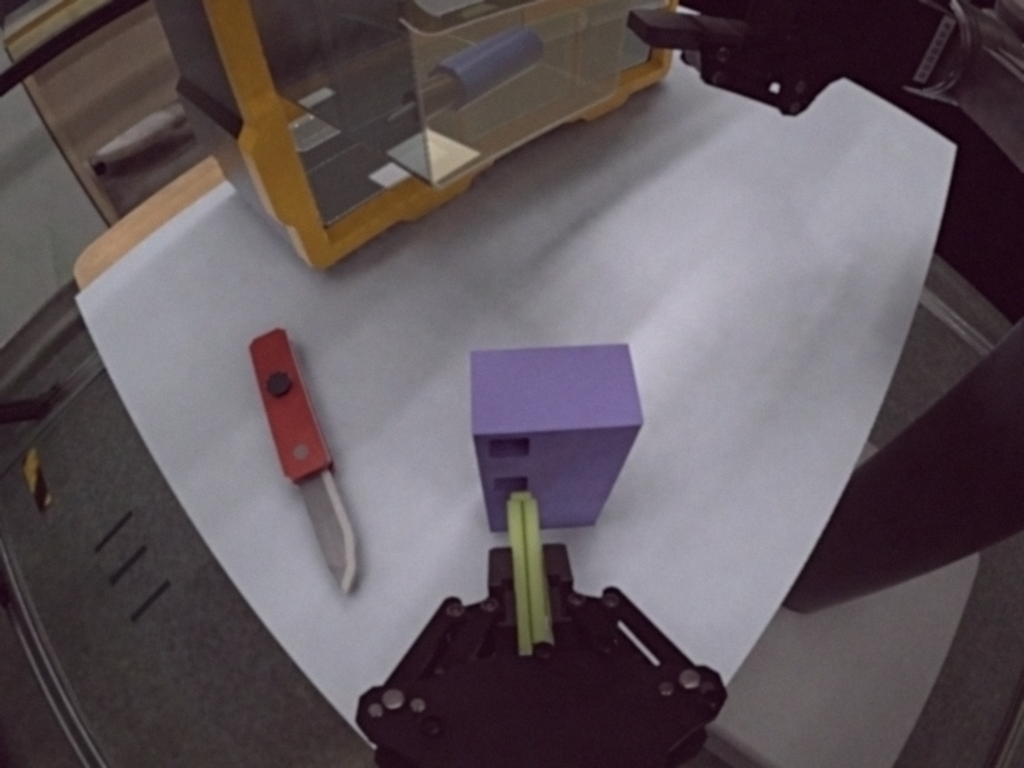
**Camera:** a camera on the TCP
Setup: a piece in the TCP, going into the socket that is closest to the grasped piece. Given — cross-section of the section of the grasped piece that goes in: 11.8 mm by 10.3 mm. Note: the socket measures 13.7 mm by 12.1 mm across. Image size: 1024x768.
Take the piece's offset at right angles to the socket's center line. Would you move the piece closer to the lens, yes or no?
Yes
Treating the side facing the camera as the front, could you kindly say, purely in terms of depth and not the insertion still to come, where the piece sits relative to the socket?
Behind it
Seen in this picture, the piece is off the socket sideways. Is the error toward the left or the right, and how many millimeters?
Toward the right, 3.3 mm
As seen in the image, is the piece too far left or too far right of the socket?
Too far right
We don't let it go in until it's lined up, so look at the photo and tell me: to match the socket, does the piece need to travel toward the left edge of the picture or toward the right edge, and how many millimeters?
Toward the left edge, 3.3 mm
